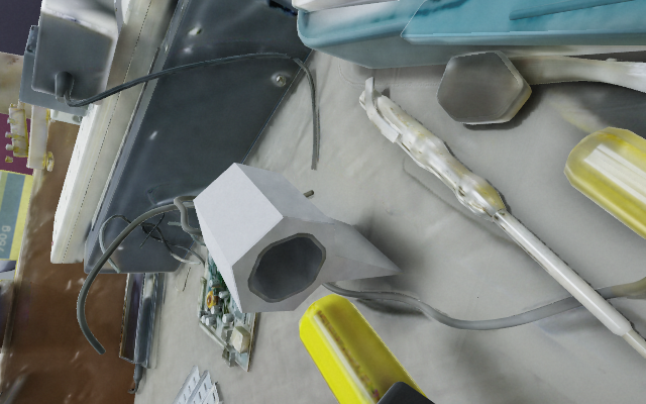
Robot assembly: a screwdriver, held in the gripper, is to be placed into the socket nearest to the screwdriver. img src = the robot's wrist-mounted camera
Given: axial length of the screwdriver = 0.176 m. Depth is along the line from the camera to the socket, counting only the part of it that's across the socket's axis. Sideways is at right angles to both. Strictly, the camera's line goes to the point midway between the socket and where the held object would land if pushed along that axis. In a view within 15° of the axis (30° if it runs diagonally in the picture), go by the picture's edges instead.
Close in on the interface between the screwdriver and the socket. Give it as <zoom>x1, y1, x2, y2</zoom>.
<zoom>190, 144, 450, 404</zoom>
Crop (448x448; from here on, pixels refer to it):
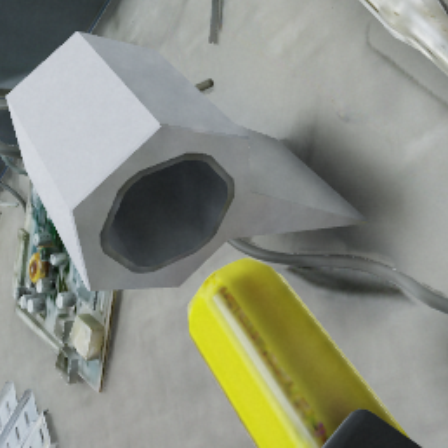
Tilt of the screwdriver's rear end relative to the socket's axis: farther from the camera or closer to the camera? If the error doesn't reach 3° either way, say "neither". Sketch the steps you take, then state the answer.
If it were straight, the screwdriver would be seen about 55° from end-on
It's seen about 69° from end-on
Its rear end leans 69 - 55 = 14° farther from the camera, so its leading end points closer to the camera
So: Farther
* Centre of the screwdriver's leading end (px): (216, 280)
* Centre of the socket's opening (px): (170, 214)
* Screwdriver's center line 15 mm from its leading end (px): (267, 350)
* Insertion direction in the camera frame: [-0.51, -0.46, 0.72]
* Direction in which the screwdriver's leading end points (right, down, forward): [-0.58, -0.61, 0.54]
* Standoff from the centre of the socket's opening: 19.4 mm
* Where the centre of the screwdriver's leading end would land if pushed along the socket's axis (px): (167, 215)
